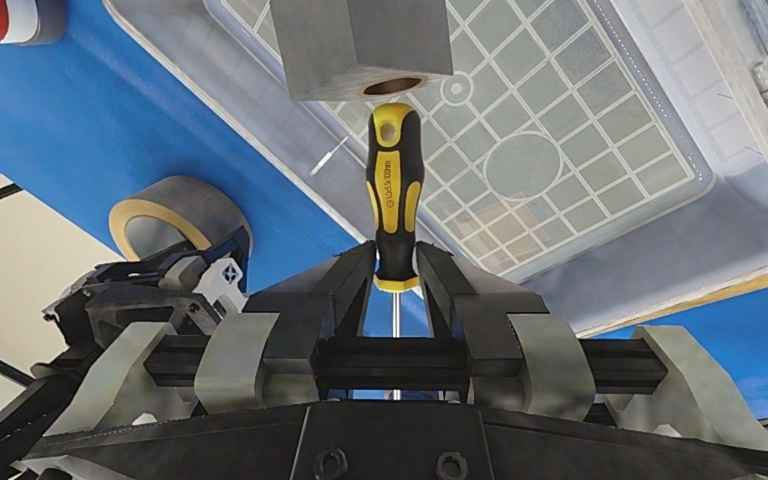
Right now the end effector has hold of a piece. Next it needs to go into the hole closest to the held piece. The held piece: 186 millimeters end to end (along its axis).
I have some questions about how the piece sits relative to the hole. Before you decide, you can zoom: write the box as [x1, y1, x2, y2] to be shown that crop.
[250, 30, 540, 320]
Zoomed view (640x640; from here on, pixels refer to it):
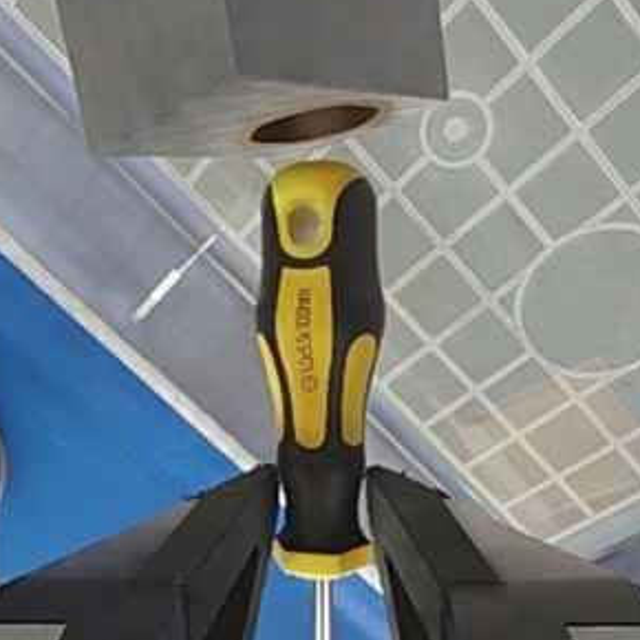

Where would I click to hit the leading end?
(318,161)

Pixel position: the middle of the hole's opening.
(313,125)

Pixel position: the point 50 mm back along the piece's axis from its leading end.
(320,405)

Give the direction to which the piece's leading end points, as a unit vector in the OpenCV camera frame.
[-0.01, -0.98, -0.21]

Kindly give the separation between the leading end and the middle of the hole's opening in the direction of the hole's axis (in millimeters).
6.9 mm

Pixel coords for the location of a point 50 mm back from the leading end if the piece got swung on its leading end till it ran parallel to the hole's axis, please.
(356,401)

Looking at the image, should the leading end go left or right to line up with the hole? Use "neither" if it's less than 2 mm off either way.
neither

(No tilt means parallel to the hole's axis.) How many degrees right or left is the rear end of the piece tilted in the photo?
9° left.

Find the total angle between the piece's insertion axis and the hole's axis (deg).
9°
